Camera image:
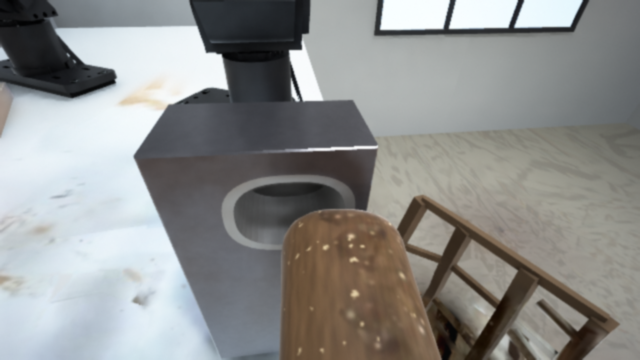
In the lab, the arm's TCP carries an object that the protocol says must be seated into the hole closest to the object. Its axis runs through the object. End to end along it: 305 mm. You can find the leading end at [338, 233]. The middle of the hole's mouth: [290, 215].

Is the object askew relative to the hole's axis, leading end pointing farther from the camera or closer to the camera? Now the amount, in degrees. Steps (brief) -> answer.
If it were straight, the object would be seen about 49° from end-on
It's seen about 43° from end-on
Its back end leans 49 - 43 = 6° closer to the camera, so its leading end points farther from the camera
Answer: Farther, 6 degrees
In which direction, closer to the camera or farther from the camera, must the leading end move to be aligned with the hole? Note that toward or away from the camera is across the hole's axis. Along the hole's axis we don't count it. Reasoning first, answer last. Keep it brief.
Leading end at [338, 233], hole at [290, 215]
Gap along the axis ≈ 6.5 mm
Pushed straight in, it lands at [334, 216]
Its miss has a component of 8.1 px farther from the camera
Scale that way ≈ 2.41 px/mm
Offset = 8.1 / 2.41 = 3.4 mm
Answer: Closer
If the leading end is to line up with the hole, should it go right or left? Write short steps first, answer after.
Leading end at [338, 233], hole at [290, 215]
Gap along the axis ≈ 6.5 mm
Pushed straight in, it lands at [334, 216]
Its miss has a component of 43.5 px right
Scale that way ≈ 3.4 px/mm
Offset = 43.5 / 3.4 = 12.8 mm
Answer: Left
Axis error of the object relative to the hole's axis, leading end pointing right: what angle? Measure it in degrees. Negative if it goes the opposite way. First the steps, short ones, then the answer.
Leading end at [338, 233]
20 mm back along its center line: [347, 294]
If it were straight, that would be at [354, 299]
The difference has a component of 7.5 px left
At about 4.43 px/mm, that's 7.5 / 4.43 = 1.7 mm
Its back end leans asin(1.7 / 20) = 5° that way, so its leading end points right
Answer: 5
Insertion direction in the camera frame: [-0.13, -0.61, 0.78]
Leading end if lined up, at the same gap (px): [291, 232]
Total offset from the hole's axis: 13.2 mm
